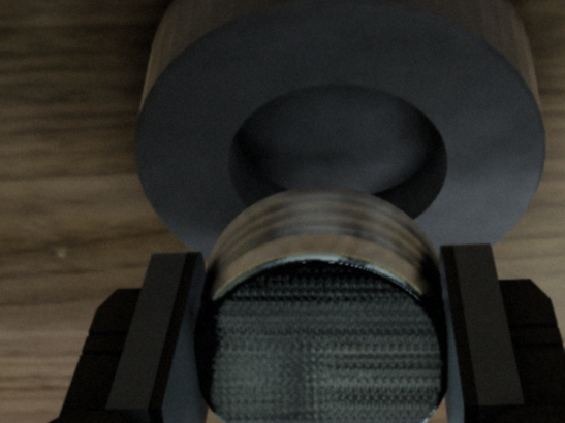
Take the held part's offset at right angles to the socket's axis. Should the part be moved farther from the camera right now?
Yes

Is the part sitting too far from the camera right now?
No

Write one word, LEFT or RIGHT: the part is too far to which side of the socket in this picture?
LEFT

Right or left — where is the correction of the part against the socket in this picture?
Right

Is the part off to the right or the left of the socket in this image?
The left

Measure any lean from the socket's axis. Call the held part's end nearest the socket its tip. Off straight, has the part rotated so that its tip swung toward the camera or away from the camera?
Away from the camera

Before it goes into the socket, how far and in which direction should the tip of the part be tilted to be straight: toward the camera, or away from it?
15.9° toward the camera
